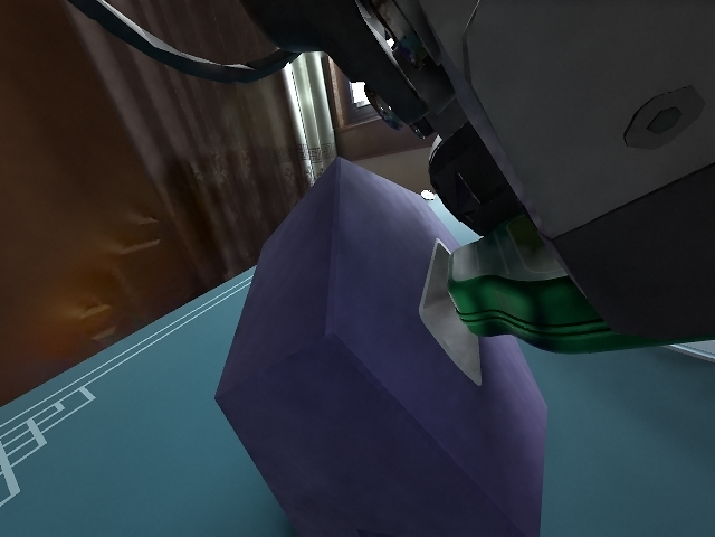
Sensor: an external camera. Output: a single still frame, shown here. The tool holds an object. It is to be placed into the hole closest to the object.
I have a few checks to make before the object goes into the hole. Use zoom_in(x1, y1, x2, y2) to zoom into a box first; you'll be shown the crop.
zoom_in(360, 240, 580, 460)
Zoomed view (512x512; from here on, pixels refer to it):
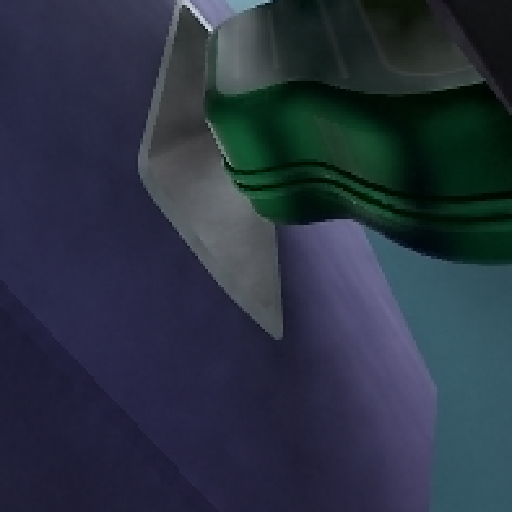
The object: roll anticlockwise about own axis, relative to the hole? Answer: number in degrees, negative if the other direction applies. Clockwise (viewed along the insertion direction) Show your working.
Across its leading end, its midline runs from x=194, y=69 to x=246, y=171
Matched to the hole, that would run from x=194, y=68 to x=246, y=172
So it's rolled about 2° anticlockwise
So: 2
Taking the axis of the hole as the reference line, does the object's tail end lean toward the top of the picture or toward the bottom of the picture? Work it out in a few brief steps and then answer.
Leading end at x=221, y=121
20 mm back along its center line: x=404, y=72
If it were straight, that would be at x=387, y=40
The difference has a component of 37.1 px toward the bottom of the picture
At about 9.78 px/mm, that's 37.1 / 9.78 = 3.8 mm
Its tail end leans asin(3.8 / 20) = 11° that way, so its leading end points toward the top of the picture
So: down
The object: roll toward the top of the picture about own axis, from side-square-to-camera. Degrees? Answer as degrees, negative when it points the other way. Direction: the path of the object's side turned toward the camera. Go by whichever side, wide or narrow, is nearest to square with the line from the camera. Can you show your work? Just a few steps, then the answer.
Across its leading end, its midline runs from x=194, y=69 to x=246, y=171
Square to the camera, that would run from x=200, y=60 to x=242, y=185
So it's rolled about 32° toward the bottom of the picture
So: -32
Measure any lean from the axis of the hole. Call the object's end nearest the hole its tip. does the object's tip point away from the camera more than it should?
no
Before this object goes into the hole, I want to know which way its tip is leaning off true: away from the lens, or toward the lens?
Toward the lens
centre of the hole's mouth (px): x=218, y=124
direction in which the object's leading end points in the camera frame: [-0.79, 0.32, 0.52]
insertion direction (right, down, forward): [-0.67, 0.49, 0.56]
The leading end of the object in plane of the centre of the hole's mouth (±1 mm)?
yes
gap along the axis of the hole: 0.7 mm
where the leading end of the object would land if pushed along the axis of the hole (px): x=216, y=124
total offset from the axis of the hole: 0.9 mm
